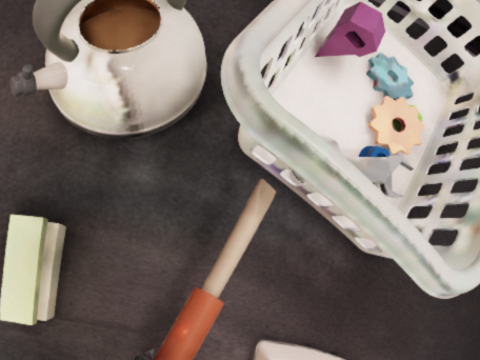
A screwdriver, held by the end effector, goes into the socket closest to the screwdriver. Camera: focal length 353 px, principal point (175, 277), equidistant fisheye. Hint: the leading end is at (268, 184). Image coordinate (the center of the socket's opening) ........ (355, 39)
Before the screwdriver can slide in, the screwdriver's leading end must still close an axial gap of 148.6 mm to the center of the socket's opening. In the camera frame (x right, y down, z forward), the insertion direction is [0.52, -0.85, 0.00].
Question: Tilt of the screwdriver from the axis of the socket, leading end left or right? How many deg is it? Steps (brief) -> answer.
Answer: Leading end at (268, 184)
50 mm back along its center line: (231, 253)
If it were straight, that would be at (228, 253)
The difference has a component of 3.2 px right
At about 1.7 px/mm, that's 3.2 / 1.7 = 1.9 mm
Its tail end leans asin(1.9 / 50) = 2° that way, so its leading end points left
So: 2 deg left
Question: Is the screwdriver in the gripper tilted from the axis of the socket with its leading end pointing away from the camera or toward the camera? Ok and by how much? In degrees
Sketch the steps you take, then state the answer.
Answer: If it were straight, the screwdriver would be seen about 70° from end-on
It's seen about 65° from end-on
Its tail end leans 70 - 65 = 5° toward the camera, so its leading end points away from the camera
So: 5 deg away
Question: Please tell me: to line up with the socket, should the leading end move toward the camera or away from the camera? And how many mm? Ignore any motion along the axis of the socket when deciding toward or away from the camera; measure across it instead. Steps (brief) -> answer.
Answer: Leading end at (268, 184), socket at (355, 39)
Gap along the axis ≈ 148.6 mm
Pushed straight in, it lands at (349, 40)
Its miss has a component of 3.2 px away from the camera
Scale that way ≈ 0.85 px/mm
Offset = 3.2 / 0.85 = 3.8 mm
So: 3.8 mm toward
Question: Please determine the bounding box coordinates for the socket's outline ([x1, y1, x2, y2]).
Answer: [345, 31, 365, 48]
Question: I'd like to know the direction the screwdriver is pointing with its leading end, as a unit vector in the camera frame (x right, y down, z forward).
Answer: [0.49, -0.87, 0.08]
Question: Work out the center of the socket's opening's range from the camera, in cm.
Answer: 30.5 cm
